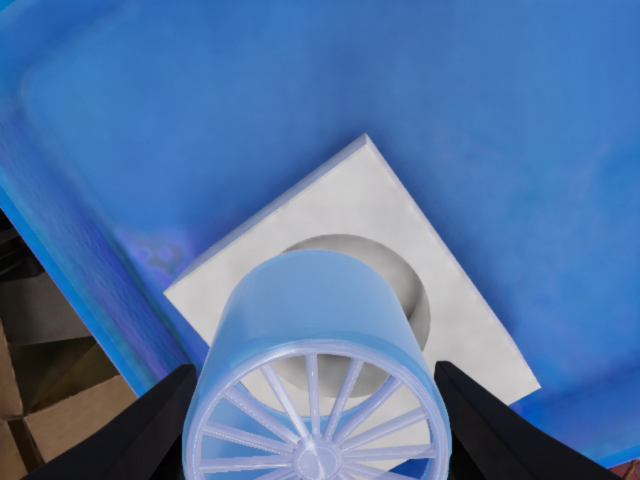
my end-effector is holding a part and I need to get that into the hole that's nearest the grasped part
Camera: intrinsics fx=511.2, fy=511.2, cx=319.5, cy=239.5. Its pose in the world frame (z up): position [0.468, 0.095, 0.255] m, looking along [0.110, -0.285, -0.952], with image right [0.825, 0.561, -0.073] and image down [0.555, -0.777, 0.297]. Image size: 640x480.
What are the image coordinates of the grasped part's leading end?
(312, 338)
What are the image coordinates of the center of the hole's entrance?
(339, 320)
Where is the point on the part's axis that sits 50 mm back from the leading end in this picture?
(317, 447)
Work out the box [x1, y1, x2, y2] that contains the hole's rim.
[249, 234, 430, 397]
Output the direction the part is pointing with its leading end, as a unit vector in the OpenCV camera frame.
[-0.03, -0.26, 0.97]
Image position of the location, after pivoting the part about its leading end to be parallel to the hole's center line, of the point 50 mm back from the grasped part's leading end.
(292, 455)
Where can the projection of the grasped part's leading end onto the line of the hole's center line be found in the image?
(336, 351)
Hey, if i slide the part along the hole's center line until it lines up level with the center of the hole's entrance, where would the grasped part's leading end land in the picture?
(318, 309)
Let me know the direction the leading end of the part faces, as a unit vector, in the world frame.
[-0.06, -0.09, -0.99]
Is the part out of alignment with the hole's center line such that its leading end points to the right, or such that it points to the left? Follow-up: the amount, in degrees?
left, 6 degrees
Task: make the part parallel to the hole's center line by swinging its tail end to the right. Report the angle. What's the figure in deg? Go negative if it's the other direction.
-6
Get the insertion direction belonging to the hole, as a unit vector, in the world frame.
[0.00, 0.00, -1.00]
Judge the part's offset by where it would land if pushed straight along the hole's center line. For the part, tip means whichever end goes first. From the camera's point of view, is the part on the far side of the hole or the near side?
The near side
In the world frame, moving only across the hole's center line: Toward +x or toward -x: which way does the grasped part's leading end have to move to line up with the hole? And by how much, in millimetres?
+x, 8.1 mm
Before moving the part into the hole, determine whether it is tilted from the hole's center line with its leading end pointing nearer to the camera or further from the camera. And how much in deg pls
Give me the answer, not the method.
further, 3 degrees
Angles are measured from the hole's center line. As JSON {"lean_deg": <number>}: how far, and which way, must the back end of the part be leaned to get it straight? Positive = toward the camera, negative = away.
{"lean_deg": -3}
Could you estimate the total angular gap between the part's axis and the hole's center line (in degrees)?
6 degrees
